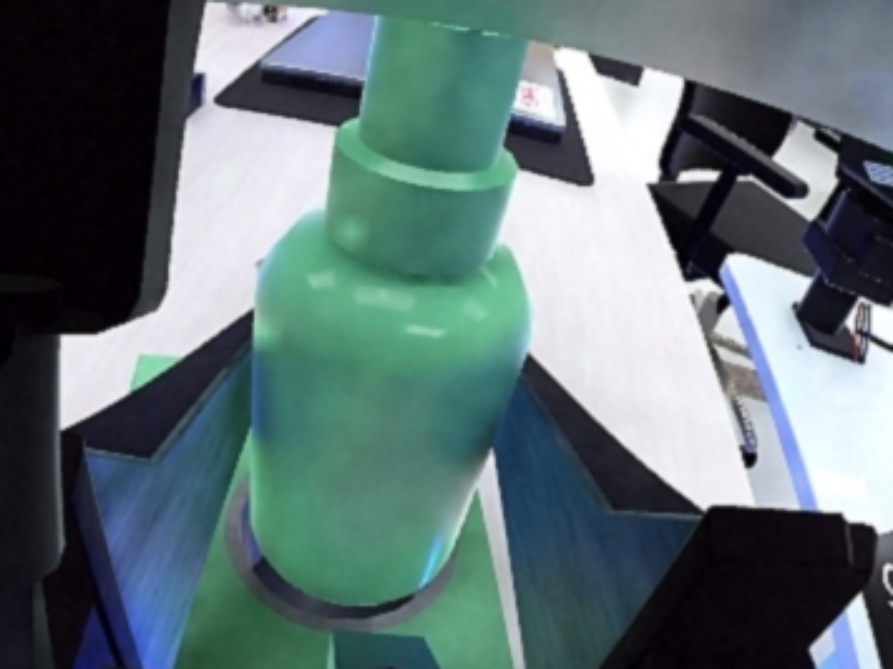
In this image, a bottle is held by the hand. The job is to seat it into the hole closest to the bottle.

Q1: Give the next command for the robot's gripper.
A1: Shift the bottle 2.0 mm left and 0.6 mm to the near side. Then push it straight in.
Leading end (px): (352, 521)
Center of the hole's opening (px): (342, 528)
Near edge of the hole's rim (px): (326, 618)
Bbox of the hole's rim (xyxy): [239, 451, 443, 619]
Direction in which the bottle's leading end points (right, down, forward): [-0.19, 0.70, 0.69]
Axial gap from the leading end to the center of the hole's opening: 2.5 mm
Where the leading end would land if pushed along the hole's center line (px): (351, 527)
